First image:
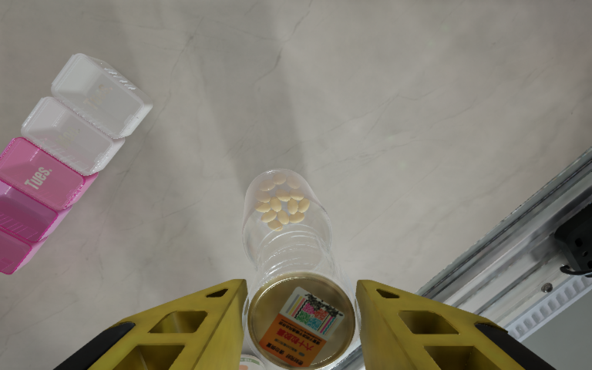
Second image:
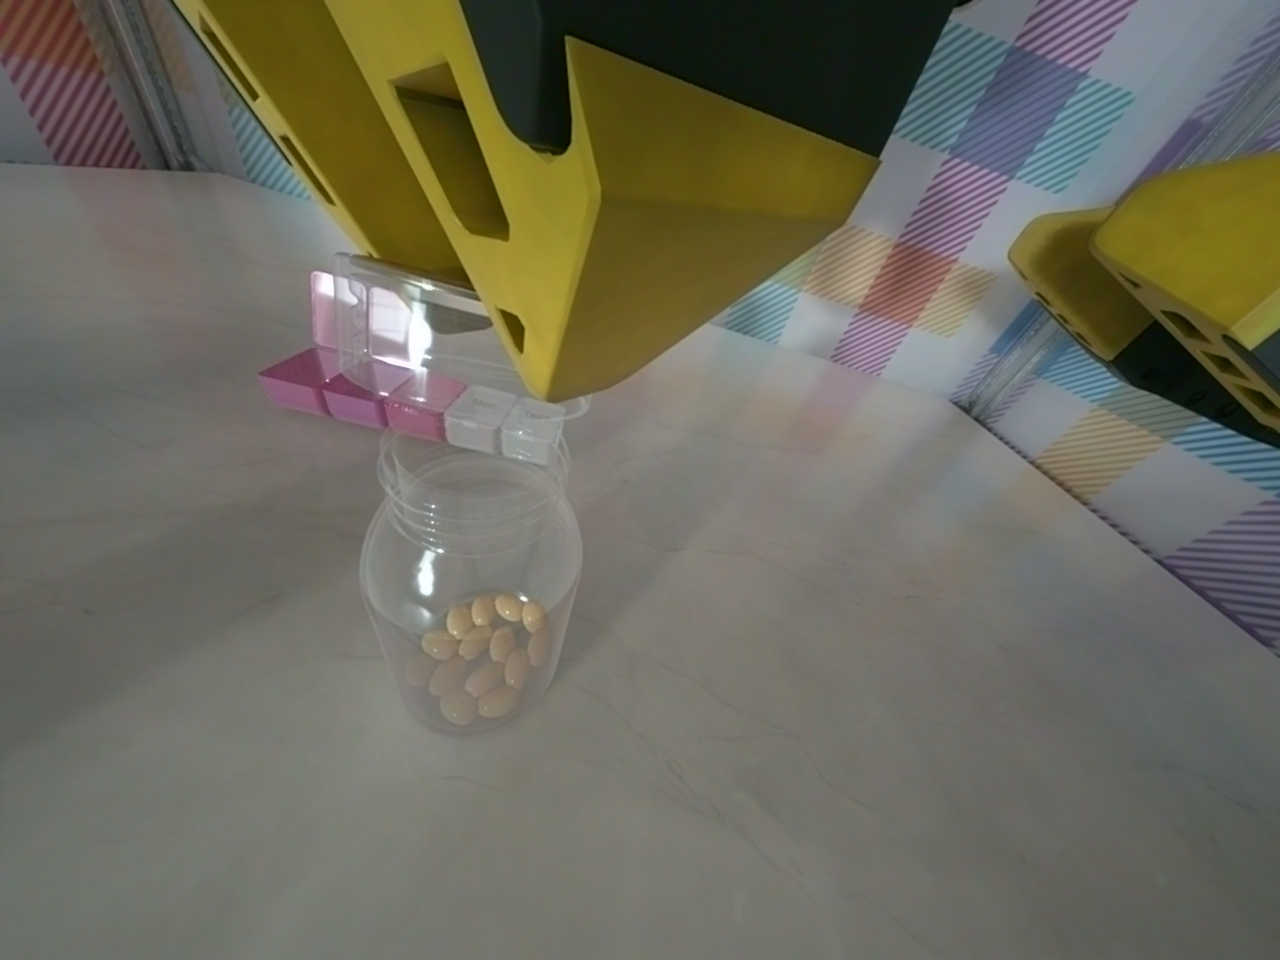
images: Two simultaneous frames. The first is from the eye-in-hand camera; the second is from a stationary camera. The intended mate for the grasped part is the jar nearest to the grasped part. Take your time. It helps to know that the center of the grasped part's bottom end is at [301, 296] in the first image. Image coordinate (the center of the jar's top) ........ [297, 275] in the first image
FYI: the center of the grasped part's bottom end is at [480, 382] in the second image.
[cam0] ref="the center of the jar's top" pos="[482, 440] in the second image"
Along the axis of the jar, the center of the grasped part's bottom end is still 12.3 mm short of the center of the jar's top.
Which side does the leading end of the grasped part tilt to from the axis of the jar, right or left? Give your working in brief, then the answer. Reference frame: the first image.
Leading end at [301, 296]
10 mm back along its center line: [301, 313]
If it were straight, that would be at [306, 317]
The difference has a component of 4.4 px left
At about 2.95 px/mm, that's 4.4 / 2.95 = 1.5 mm
Its tail end leans asin(1.5 / 10) = 9° that way, so its leading end points right
=> right
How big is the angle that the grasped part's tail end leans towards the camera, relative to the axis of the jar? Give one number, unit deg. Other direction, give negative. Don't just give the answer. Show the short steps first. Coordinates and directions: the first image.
If it were straight, the grasped part would be seen about 43° from end-on
It's seen about 32° from end-on
Its tail end leans 43 - 32 = 11° closer to the camera, so its leading end points farther from the camera
=> 11
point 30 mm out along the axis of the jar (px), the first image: [312, 337]
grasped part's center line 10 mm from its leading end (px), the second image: [485, 323]
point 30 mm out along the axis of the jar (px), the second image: [480, 273]
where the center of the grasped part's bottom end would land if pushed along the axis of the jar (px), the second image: [480, 439]
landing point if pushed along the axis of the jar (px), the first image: [296, 276]
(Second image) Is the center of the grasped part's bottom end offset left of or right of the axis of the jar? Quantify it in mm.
0.2 mm left
